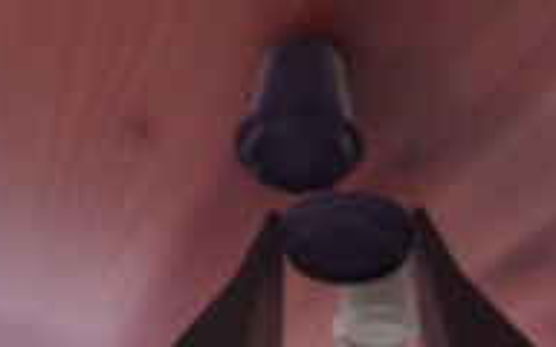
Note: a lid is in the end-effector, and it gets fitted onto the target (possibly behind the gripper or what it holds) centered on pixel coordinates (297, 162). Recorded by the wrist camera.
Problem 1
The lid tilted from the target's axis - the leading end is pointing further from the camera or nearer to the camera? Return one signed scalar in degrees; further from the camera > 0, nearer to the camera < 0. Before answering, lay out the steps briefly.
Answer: Leading end at [346, 232]
10 mm back along its center line: [346, 265]
If it were straight, that would be at [346, 266]
The difference has a component of 0.3 px nearer to the camera
At about 2.02 px/mm, that's 0.3 / 2.02 = 0.1 mm
Its back end leans asin(0.1 / 10) = 1° that way, so its leading end points further from the camera
=> +1
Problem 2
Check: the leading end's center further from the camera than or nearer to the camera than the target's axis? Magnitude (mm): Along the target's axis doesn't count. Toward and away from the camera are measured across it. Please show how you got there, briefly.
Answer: Leading end at [346, 232], target at [297, 162]
Gap along the axis ≈ 15.8 mm
Pushed straight on, it lands at [345, 185]
Its miss has a component of 22.5 px further from the camera
Scale that way ≈ 2.28 px/mm
Offset = 22.5 / 2.28 = 9.9 mm
=> Further, 9.9 mm
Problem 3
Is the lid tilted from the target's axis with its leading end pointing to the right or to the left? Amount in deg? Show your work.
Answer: Leading end at [346, 232]
10 mm back along its center line: [346, 265]
If it were straight, that would be at [346, 266]
The difference has a component of 0.2 px to the right
At about 3.97 px/mm, that's 0.2 / 3.97 = 0.1 mm
Its back end leans asin(0.1 / 10) = 1° that way, so its leading end points to the left
=> Left, 1°
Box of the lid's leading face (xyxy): [277, 190, 415, 268]
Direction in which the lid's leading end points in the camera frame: [0.05, -0.76, 0.65]
